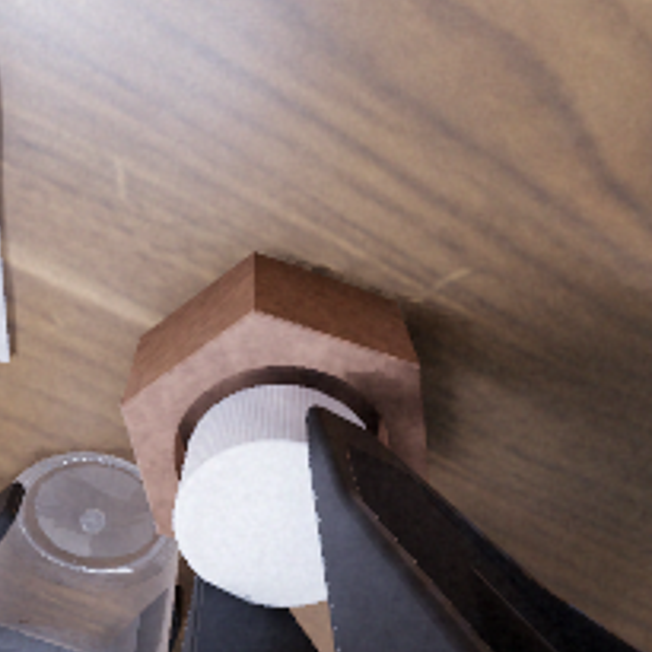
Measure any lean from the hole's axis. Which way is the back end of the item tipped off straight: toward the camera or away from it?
The back end is tipped toward the camera.
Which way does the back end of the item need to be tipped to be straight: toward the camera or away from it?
The back end needs to be tipped away from the camera.
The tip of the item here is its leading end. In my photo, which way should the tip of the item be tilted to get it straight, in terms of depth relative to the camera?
Toward the camera
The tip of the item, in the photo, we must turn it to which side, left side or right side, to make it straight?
left
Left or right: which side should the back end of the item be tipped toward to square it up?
Right
